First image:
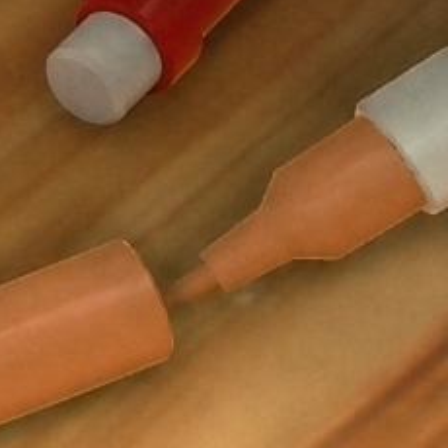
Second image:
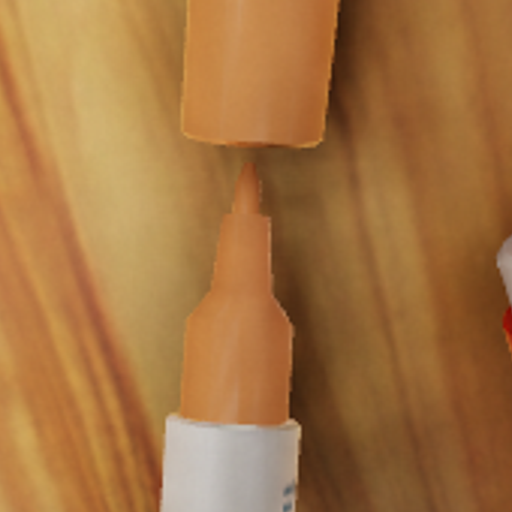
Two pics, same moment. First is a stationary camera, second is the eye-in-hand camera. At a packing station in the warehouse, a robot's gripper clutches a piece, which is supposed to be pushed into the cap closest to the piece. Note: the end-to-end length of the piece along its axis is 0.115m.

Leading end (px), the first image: x=167, y=302
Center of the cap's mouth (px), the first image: x=143, y=298
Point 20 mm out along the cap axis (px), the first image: x=338, y=221
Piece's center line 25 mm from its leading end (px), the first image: x=402, y=154
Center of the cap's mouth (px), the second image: x=251, y=139
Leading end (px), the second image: x=249, y=163
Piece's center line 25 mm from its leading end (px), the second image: x=232, y=428
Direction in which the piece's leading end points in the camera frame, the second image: [0.06, -1.00, -0.05]
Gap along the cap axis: 2.4 mm
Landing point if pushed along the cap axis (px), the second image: x=251, y=137
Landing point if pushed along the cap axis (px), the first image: x=143, y=311
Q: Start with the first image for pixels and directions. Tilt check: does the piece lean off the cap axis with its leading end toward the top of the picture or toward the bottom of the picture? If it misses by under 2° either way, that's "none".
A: Down
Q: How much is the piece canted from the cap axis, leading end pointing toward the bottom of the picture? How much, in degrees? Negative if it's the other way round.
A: 11
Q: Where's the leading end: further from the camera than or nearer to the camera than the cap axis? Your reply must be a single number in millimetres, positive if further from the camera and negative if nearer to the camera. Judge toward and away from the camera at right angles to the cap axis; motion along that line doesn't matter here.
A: 1.9
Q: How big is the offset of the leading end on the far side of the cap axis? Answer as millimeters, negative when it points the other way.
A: 1.9
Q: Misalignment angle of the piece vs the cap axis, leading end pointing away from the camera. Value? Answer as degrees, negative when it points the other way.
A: 16
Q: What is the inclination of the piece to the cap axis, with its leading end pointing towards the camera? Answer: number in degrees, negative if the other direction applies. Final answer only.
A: -16
